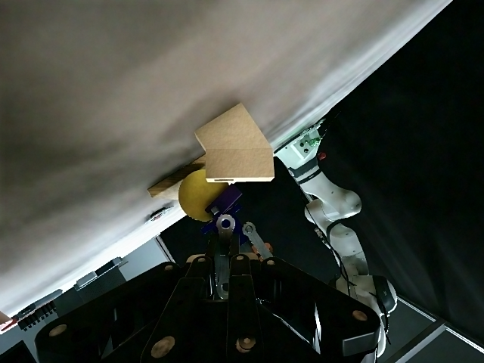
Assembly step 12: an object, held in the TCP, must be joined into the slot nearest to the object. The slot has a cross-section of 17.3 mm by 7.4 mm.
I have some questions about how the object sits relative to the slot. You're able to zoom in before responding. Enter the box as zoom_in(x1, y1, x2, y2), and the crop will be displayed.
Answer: zoom_in(150, 140, 300, 290)
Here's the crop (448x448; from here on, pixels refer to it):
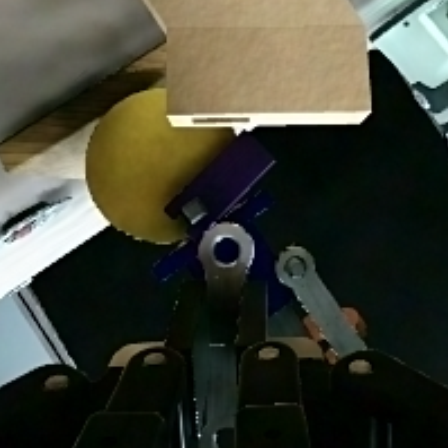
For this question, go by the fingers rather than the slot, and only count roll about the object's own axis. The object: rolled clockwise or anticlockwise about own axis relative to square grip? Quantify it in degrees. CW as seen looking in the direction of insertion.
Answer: Anticlockwise, 2 degrees
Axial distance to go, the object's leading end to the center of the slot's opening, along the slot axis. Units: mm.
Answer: 30.3 mm
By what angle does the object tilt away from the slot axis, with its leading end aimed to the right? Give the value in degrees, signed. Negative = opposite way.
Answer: 0
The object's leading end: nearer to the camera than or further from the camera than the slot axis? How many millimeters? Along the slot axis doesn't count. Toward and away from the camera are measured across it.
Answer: Hard to tell from this view: probably between 6.0 mm nearer and 7.0 mm further. A closer look or another angle would help.
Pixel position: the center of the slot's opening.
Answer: (220, 120)
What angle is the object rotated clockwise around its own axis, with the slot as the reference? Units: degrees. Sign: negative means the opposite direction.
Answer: -4
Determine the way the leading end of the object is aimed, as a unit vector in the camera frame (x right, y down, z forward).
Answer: [-0.03, -0.98, 0.20]
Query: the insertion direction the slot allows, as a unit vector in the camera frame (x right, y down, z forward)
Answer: [-0.03, -0.97, 0.23]
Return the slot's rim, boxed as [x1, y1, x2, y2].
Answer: [190, 117, 249, 124]
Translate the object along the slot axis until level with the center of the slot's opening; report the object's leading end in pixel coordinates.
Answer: (225, 123)
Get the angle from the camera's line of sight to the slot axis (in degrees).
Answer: 76 degrees
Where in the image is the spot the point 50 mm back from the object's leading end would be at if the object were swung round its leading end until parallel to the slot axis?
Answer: (228, 406)
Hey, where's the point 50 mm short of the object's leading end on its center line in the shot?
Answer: (228, 404)
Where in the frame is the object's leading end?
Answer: (226, 222)
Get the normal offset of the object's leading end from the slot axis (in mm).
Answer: 4.0 mm
